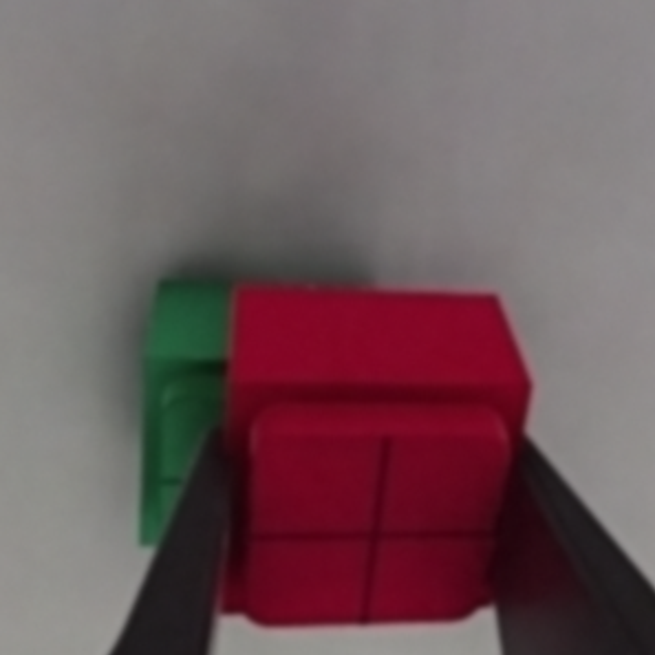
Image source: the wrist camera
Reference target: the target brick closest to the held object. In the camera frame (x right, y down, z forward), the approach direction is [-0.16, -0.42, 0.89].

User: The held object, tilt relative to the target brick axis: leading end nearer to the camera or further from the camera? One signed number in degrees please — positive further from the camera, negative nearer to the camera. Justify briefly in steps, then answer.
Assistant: Leading end at [357, 398]
20 mm back along its center line: [371, 509]
If it were straight, that would be at [372, 512]
The difference has a component of 3.1 px nearer to the camera
At about 7.06 px/mm, that's 3.1 / 7.06 = 0.4 mm
Its back end leans asin(0.4 / 20) = 1° that way, so its leading end points further from the camera
Answer: +1
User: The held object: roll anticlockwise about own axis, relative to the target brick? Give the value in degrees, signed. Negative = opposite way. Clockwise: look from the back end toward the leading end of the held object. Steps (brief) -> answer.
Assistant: Across its leading end, its midline runs from [228, 396] to [480, 400]
Matched to the target brick, that would run from [228, 395] to [480, 401]
So it's rolled about 1° anticlockwise
Answer: +1
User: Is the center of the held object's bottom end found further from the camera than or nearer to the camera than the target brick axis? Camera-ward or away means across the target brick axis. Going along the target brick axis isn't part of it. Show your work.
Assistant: Leading end at [357, 398], target brick at [262, 482]
Gap along the axis ≈ 1.5 mm
Pushed straight on, it lands at [356, 391]
Its miss has a component of 81.8 px nearer to the camera
Scale that way ≈ 6.17 px/mm
Offset = 81.8 / 6.17 = 13.3 mm
Answer: nearer
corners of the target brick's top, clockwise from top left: [160, 396], [376, 401], [353, 558], [153, 560]
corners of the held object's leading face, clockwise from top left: [234, 284], [498, 292], [464, 497], [223, 499]
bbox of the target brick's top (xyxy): [153, 396, 376, 560]
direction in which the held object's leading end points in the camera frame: [-0.15, -0.40, 0.90]
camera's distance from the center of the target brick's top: 14.2 cm
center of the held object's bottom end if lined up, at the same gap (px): [262, 490]
